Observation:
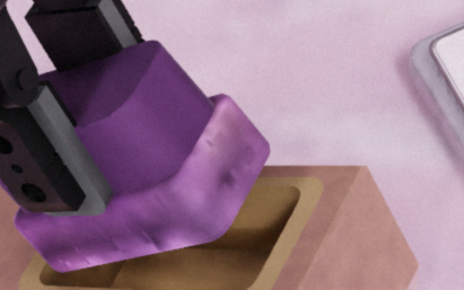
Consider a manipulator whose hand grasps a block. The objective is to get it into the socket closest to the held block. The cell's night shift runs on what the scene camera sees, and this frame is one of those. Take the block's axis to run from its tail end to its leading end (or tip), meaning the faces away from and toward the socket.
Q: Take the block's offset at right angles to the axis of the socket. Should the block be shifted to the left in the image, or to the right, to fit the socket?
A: It should be shifted to the left.
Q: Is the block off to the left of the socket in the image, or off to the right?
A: It's off to the right.
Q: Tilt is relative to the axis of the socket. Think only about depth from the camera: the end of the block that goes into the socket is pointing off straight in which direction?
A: Toward the camera
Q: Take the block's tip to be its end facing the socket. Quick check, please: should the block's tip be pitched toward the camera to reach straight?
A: No
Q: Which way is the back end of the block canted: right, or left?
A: It's canted left.
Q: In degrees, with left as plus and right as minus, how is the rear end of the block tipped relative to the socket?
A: +10°
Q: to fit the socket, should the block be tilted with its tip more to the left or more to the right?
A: left
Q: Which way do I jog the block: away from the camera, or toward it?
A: away
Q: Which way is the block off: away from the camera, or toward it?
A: toward
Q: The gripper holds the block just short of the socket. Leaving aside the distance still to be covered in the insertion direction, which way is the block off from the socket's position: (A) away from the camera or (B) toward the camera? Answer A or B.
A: B
